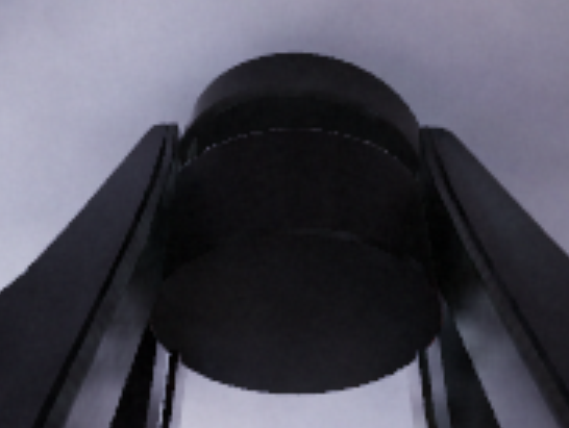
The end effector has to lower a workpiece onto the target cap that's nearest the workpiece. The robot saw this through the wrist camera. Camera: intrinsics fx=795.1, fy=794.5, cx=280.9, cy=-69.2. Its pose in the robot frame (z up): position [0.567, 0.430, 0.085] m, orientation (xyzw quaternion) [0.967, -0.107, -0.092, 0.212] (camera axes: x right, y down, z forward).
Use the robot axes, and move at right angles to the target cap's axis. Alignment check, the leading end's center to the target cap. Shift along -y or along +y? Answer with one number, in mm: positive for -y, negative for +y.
-0.3

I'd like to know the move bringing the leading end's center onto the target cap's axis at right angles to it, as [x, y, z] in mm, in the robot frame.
[0.0, 0.3, 0.0]

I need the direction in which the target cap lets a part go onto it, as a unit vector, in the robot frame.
[0.00, 0.00, -1.00]

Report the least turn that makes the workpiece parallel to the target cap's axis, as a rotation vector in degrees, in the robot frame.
[-10, -5, 0]

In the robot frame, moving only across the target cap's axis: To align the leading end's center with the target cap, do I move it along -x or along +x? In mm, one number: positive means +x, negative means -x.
0.0

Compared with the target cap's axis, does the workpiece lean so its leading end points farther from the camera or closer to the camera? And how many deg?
8° closer

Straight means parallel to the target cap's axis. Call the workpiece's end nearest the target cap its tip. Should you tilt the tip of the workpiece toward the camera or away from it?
away

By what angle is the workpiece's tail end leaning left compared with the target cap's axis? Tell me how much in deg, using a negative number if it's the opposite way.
-8

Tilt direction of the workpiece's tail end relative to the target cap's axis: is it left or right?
right

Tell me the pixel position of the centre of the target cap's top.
(298, 191)

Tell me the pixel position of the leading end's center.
(294, 216)

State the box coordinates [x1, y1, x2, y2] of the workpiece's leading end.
[163, 126, 427, 291]

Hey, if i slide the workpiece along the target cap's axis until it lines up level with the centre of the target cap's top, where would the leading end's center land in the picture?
(298, 193)
